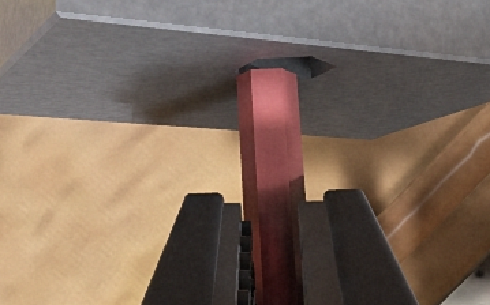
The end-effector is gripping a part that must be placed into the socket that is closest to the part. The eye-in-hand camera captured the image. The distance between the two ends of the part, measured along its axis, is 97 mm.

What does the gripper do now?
Move the part 2.5 mm right and 2.2 mm to the near side. Then push it straight in.
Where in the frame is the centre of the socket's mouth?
[285, 69]
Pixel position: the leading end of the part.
[266, 75]
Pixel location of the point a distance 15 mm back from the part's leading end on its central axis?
[274, 198]
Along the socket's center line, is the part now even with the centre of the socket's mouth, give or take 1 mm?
Yes
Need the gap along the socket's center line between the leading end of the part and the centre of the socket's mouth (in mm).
0.1
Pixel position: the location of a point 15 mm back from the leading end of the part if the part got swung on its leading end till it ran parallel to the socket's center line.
[275, 197]
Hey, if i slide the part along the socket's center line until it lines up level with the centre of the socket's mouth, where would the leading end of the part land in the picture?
[266, 74]
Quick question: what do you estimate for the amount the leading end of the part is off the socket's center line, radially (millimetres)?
3.3
